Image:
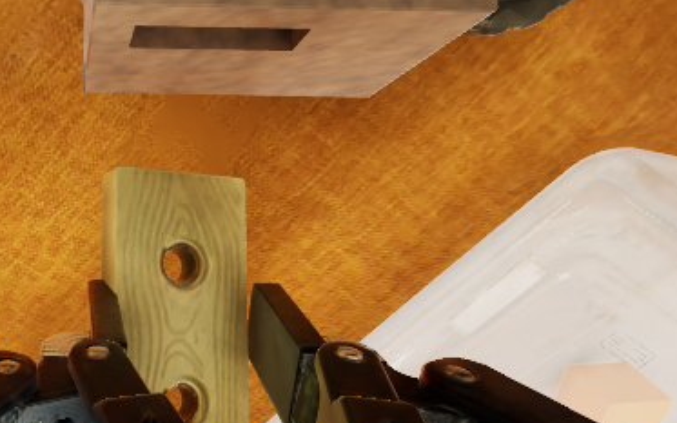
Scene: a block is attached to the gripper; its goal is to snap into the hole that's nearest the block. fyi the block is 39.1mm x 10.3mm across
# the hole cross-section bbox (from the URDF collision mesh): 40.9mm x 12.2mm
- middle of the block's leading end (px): (174, 175)
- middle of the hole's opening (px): (216, 38)
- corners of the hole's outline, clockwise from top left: (134, 25), (312, 28), (291, 51), (128, 48)
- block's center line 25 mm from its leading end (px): (174, 265)
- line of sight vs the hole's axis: 66°
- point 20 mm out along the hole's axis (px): (216, 119)
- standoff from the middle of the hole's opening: 2.8 cm
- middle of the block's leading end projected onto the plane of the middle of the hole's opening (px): (174, 78)
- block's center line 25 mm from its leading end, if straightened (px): (173, 265)
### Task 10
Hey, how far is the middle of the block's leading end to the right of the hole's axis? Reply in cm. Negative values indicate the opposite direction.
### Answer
-1.1
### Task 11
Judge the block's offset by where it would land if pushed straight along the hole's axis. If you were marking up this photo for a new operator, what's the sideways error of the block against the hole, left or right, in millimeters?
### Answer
Left, 11 mm
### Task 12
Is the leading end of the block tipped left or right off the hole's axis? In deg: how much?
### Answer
0°
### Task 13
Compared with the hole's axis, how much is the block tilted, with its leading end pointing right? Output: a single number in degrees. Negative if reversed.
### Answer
0
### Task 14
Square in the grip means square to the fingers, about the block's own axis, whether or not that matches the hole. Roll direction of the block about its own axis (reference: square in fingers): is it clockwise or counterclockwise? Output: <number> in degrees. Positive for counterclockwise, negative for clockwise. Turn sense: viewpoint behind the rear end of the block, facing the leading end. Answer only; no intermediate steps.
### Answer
-18
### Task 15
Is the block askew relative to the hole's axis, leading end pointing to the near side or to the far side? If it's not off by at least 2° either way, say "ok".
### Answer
ok
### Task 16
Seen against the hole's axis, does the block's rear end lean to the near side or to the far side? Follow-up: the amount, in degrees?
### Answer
1° to the near side
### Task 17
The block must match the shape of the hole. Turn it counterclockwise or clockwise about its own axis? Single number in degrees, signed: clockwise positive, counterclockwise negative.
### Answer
-17
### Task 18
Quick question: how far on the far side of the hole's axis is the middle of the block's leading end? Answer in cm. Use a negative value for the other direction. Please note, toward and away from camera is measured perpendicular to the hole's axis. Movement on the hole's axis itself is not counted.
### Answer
2.4
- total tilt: 1°
